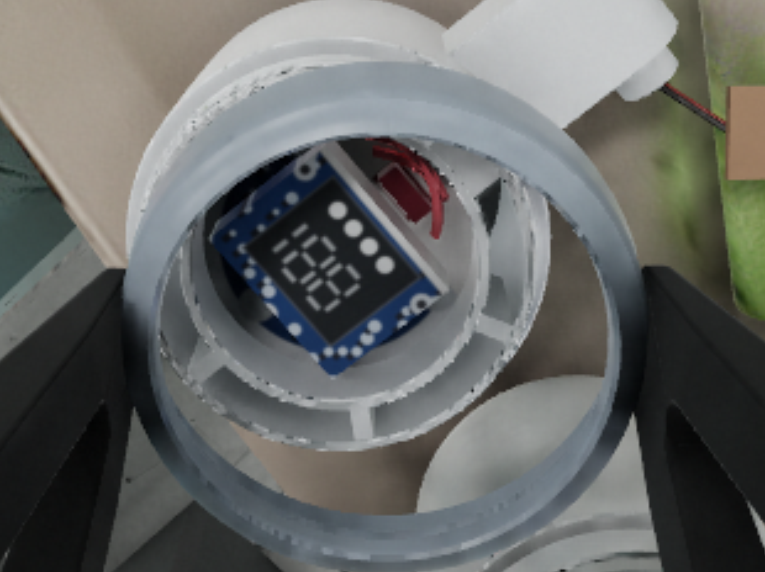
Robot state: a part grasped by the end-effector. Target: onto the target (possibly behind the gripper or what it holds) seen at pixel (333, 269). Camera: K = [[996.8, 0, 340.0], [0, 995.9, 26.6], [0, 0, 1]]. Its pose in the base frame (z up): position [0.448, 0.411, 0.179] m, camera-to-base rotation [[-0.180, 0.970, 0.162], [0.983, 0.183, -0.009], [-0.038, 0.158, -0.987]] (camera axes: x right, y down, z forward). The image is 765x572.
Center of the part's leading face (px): [381, 305]
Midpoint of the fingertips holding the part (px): [381, 309]
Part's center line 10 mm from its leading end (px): [382, 349]
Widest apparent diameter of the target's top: 403 px
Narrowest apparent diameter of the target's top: 379 px
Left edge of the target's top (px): [132, 256]
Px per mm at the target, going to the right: 7.8
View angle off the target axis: 22.9°
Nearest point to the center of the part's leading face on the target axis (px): [329, 301]
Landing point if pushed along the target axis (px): [381, 272]

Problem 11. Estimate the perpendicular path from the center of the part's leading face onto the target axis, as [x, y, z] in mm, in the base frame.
[0.7, -6.1, 0.0]

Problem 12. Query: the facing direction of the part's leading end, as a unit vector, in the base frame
[-0.05, -0.02, -1.00]

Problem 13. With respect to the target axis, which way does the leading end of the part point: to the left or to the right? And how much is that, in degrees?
0.5° left

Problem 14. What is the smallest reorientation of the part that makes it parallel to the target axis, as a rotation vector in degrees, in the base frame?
[1, -3, 0]

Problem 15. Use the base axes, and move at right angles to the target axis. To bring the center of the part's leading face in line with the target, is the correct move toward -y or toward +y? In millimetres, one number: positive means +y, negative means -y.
-6.1

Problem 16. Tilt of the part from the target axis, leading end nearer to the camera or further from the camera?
Nearer

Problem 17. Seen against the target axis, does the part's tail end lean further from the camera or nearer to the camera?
Further
